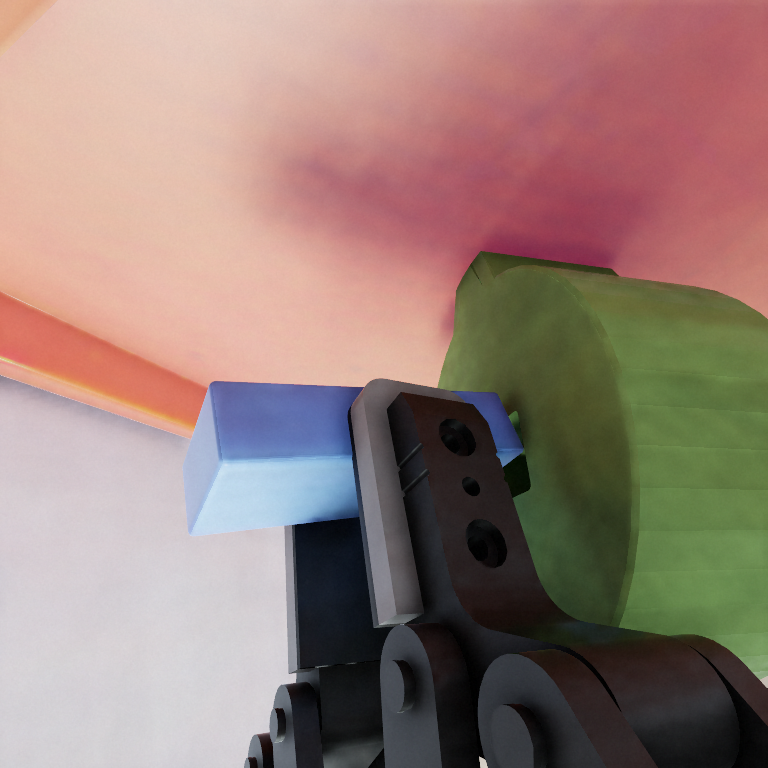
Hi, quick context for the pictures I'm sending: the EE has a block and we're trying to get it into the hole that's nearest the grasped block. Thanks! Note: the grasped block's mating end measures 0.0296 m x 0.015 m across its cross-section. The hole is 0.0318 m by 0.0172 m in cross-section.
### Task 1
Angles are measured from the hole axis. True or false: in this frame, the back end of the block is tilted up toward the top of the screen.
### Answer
False
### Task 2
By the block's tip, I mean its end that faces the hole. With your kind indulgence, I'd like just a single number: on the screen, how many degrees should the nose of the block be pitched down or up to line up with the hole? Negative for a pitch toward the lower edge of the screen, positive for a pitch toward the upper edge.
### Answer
-4°
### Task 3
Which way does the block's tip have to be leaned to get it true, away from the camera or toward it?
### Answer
Toward
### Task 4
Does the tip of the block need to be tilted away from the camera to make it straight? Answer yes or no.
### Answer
no
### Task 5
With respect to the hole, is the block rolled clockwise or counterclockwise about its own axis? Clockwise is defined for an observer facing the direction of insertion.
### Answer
counterclockwise
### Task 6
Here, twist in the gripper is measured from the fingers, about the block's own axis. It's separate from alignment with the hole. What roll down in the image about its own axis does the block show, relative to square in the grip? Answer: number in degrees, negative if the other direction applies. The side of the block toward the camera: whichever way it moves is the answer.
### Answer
0
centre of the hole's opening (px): (491, 468)
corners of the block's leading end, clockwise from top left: (431, 453), (499, 389), (528, 450), (451, 508)
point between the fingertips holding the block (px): (370, 474)
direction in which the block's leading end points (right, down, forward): [0.86, 0.04, 0.52]
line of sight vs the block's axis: 49°
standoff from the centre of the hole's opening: 4.6 mm
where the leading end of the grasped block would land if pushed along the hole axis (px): (492, 452)
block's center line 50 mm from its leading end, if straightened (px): (250, 444)
